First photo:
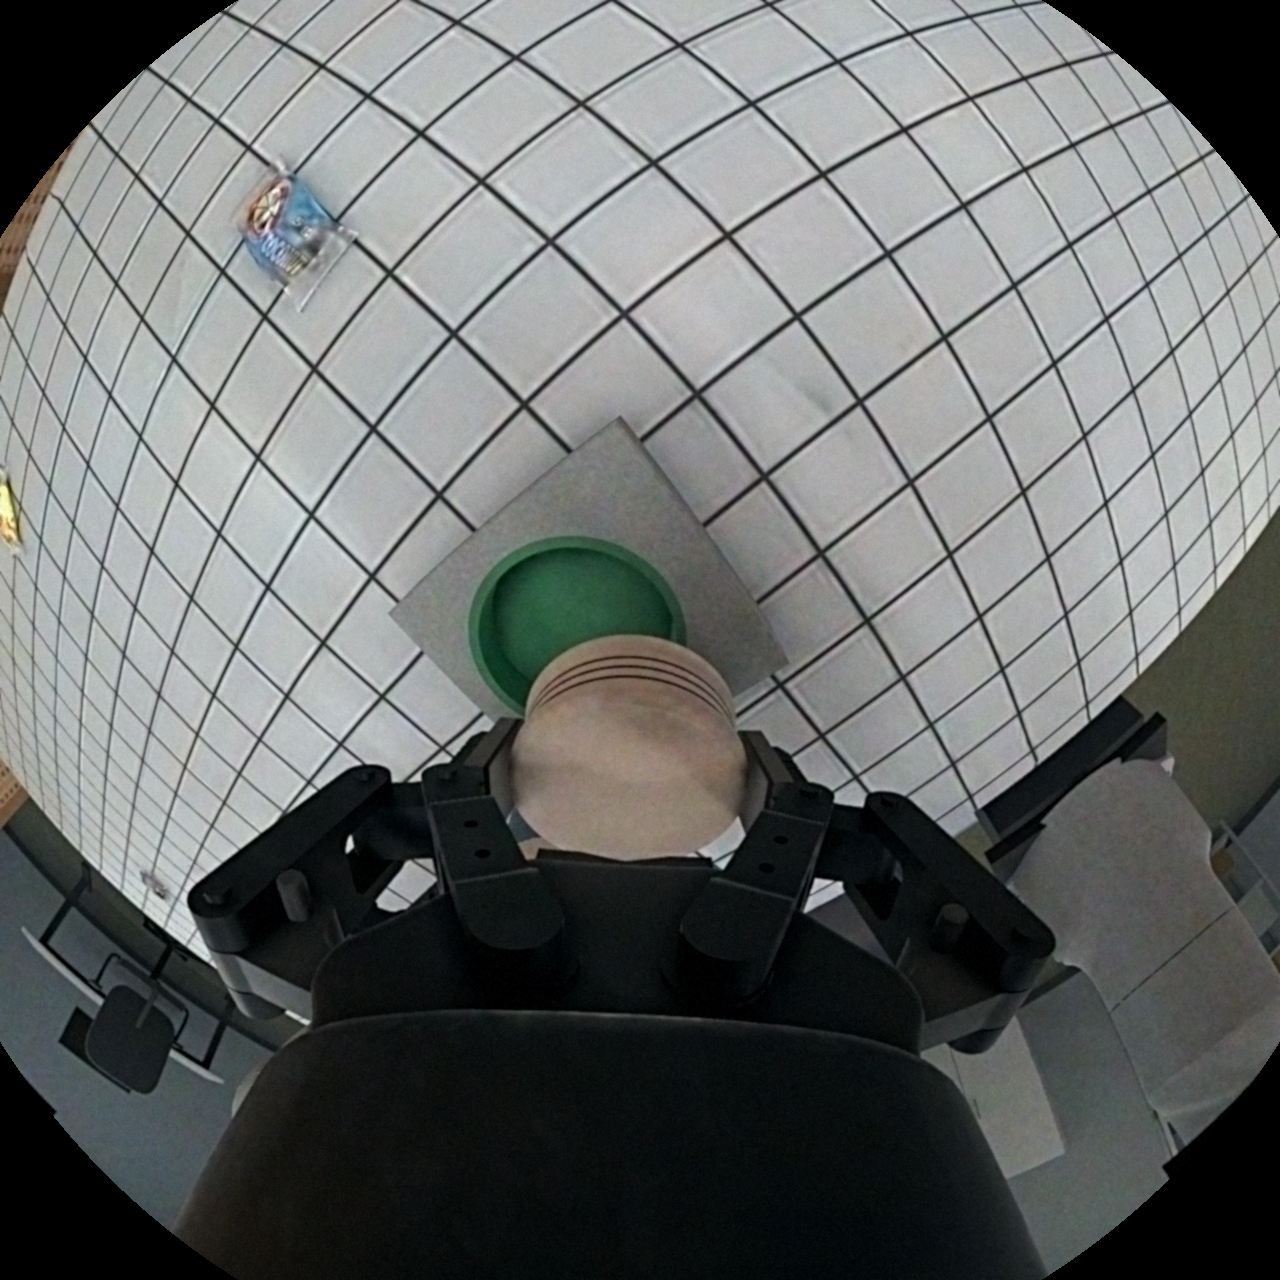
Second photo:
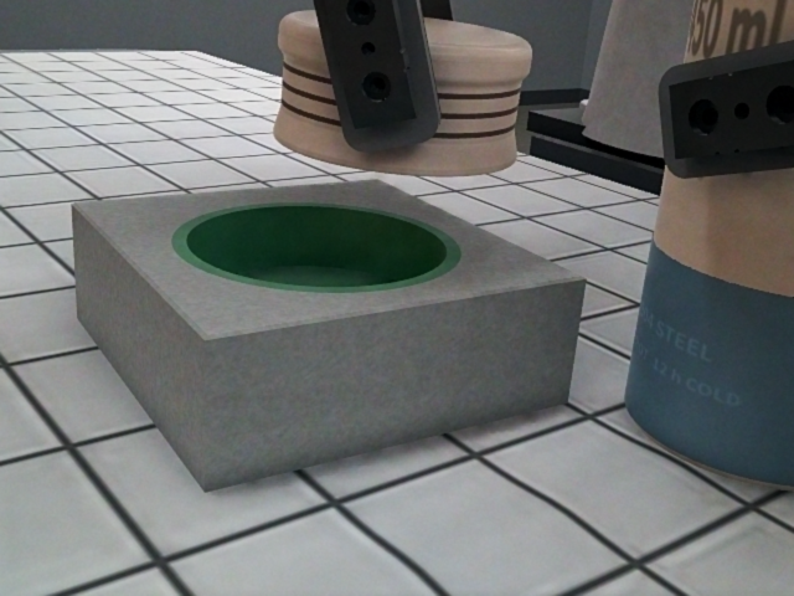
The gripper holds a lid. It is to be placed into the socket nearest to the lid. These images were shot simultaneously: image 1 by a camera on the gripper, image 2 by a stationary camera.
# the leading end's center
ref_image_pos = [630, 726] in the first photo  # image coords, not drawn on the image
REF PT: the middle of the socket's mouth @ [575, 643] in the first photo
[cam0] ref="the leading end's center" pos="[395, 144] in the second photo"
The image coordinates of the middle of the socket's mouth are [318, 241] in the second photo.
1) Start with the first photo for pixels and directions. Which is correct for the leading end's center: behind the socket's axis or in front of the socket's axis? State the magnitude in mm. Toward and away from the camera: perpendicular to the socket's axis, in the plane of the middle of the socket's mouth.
13.9 mm behind

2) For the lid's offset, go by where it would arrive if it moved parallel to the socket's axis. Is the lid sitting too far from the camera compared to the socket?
Yes

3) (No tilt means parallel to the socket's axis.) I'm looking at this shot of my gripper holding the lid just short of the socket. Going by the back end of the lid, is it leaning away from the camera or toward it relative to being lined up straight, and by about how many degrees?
Away from the camera, 2°

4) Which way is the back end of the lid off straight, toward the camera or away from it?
Away from the camera, by 2°.
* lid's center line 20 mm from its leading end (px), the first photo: [628, 770]
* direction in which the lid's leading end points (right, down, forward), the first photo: [0.01, -0.49, 0.87]
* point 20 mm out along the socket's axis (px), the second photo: [321, 165]
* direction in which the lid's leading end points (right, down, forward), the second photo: [-0.10, 0.92, 0.37]
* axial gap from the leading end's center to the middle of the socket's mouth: 23.0 mm
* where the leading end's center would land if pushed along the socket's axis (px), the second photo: [389, 227]
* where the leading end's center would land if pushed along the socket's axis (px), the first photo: [631, 686]

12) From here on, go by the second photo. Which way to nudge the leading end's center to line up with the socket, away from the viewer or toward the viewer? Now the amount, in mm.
16.7 mm toward

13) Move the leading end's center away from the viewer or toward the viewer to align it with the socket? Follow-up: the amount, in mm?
16.7 mm toward
